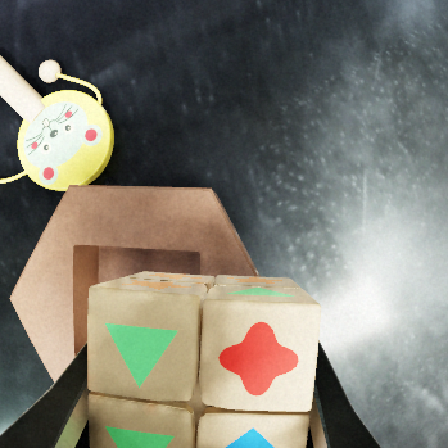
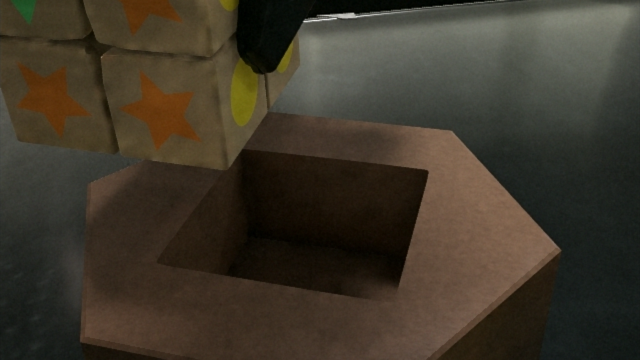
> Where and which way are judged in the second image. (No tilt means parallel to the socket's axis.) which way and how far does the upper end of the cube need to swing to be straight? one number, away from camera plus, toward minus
+2°

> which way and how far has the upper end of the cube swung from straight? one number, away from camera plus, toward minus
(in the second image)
-2°

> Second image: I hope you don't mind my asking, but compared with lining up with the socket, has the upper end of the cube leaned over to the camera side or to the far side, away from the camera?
Camera side

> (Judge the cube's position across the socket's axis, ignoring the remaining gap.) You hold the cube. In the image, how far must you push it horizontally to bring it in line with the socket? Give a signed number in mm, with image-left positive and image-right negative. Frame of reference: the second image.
-29.0 mm

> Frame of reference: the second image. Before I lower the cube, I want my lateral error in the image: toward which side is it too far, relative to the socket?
The left.

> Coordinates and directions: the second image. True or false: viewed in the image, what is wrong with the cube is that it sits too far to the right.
False

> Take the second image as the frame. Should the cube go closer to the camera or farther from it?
Closer

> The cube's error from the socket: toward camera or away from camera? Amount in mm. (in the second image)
Away from camera, 16.8 mm.

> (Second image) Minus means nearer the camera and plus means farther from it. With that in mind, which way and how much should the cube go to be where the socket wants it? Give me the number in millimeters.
-16.8 mm
